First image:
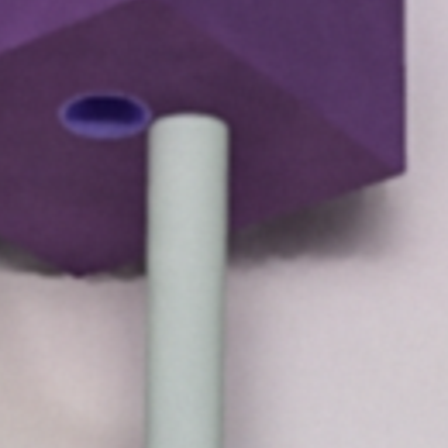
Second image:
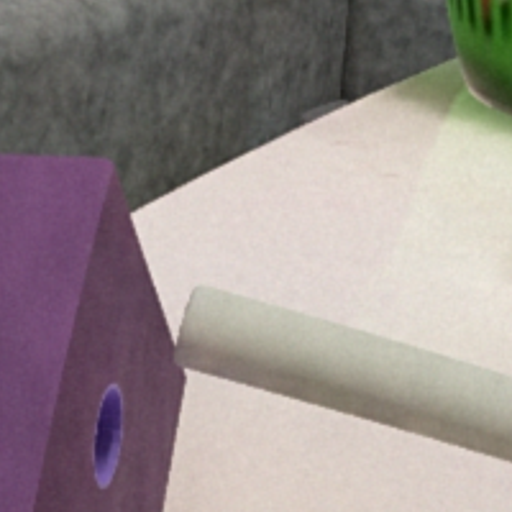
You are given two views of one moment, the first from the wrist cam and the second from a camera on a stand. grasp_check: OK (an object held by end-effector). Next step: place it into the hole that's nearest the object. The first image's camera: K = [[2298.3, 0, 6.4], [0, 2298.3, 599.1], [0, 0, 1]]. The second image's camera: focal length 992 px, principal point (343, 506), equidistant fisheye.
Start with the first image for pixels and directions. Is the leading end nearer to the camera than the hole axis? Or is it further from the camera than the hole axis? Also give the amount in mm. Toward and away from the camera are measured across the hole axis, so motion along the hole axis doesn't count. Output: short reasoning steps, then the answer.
The first image: leading end at (188, 125), hole at (105, 115)
The second image: leading end at (184, 323), hole at (108, 435)
Let g be the gap along the axis, d the offset away from the first image's camera, and s the offset to the right in the first image
s ≈ 8.7 mm
In the first image it looks 0.7 mm out along the axis: 0.87 g + 0.49 d - 0.01 s = 0.7
In the second image it looks -11.1 mm across the axis (down is positive): 0.83 d - 0.56 s = -11.1
Solving: g = 5.1 mm, d = -7.5 mm
Final answer: Nearer, 7.5 mm
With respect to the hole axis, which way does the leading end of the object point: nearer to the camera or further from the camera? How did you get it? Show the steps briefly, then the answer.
Leading end at (188, 125)
30 mm back along its center line: (184, 415)
If it were straight, that would be at (182, 398)
The difference has a component of 22.9 px further from the camera
At about 3.8 px/mm, that's 22.9 / 3.8 = 6.0 mm
Its tail end leans asin(6.0 / 30) = 12° that way, so its leading end points nearer to the camera
Final answer: Nearer
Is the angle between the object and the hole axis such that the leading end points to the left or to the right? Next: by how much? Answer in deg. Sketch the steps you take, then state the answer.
Leading end at (188, 125)
30 mm back along its center line: (184, 415)
If it were straight, that would be at (182, 398)
The difference has a component of 3.1 px to the right
At about 10.09 px/mm, that's 3.1 / 10.09 = 0.3 mm
Its tail end leans asin(0.3 / 30) = 1° that way, so its leading end points to the left
Final answer: Left, 1°
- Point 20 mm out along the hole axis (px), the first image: (99, 288)
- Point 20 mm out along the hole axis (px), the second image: (328, 460)
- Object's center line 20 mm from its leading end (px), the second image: (390, 382)
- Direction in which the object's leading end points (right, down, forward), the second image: [-0.96, -0.27, -0.11]
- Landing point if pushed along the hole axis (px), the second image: (131, 319)
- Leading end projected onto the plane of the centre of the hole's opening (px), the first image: (189, 80)
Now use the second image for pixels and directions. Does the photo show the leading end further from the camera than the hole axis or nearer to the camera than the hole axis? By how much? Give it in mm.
Further, 3.7 mm
